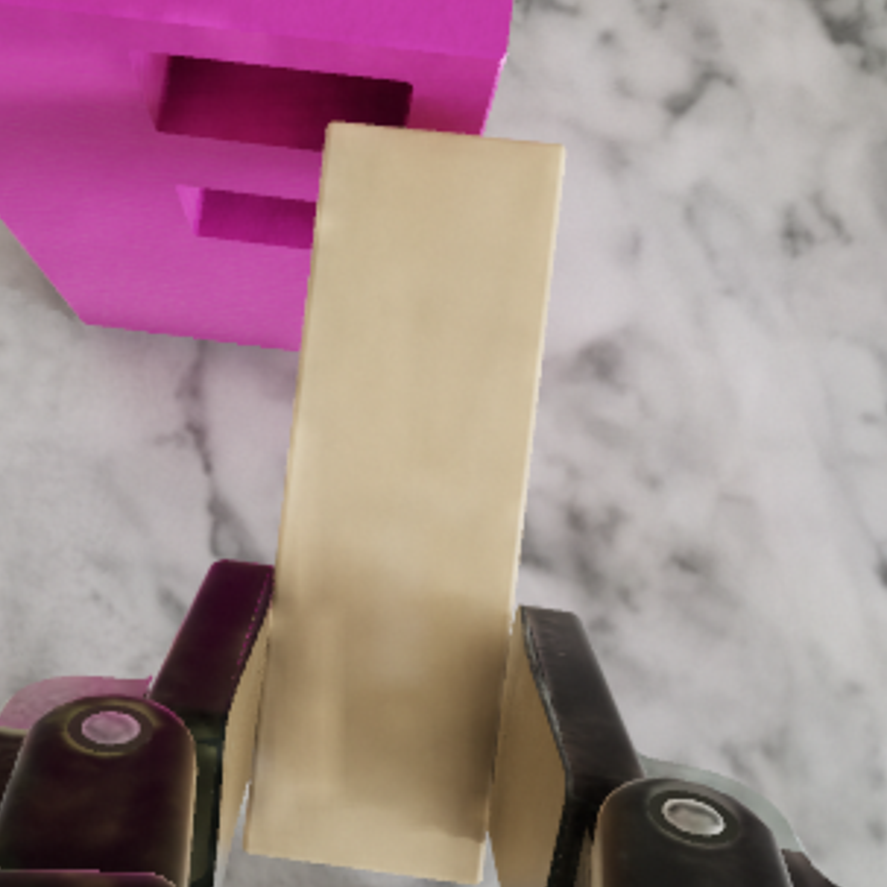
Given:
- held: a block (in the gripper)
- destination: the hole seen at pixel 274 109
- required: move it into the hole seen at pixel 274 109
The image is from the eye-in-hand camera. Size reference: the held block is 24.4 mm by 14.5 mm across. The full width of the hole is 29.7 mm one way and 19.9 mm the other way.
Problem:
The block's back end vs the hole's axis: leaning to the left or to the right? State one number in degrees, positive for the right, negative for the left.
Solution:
1

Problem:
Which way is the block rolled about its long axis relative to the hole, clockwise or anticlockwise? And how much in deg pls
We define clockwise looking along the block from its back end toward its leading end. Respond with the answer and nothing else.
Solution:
0 degrees

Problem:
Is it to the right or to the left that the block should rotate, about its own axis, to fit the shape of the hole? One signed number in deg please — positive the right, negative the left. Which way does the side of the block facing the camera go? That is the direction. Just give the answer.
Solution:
0

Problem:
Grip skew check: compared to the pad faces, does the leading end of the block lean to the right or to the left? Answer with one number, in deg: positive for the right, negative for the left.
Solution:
-1

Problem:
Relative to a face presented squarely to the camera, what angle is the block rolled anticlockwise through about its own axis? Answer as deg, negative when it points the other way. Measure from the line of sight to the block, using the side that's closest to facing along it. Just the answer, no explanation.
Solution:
-2

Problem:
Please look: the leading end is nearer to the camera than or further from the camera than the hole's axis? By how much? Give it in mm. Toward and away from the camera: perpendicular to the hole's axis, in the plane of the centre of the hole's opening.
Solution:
Nearer, 3.3 mm

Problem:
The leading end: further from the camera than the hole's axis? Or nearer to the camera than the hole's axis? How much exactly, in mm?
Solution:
Nearer, 3.3 mm

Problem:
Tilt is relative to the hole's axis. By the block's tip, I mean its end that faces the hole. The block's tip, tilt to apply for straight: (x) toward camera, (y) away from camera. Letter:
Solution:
y

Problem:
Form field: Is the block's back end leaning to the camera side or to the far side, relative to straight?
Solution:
The back end leans 9° to the far side.

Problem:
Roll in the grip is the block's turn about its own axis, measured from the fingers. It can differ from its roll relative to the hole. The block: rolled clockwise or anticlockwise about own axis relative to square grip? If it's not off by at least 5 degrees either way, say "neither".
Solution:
neither

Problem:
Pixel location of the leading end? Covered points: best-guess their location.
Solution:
(442,149)

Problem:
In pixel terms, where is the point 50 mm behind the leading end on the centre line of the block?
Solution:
(388,613)

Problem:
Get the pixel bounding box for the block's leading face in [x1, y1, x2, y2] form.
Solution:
[326, 118, 568, 177]

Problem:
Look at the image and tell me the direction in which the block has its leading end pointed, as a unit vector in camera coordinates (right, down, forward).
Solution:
[0.12, -0.99, 0.01]

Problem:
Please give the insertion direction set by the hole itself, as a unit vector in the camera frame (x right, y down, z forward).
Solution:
[0.14, -0.98, 0.16]

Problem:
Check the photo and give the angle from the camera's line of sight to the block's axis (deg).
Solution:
75 degrees

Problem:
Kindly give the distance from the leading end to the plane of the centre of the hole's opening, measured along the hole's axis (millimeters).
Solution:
3.5 mm

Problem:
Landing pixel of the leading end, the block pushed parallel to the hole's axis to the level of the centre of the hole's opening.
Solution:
(446,119)
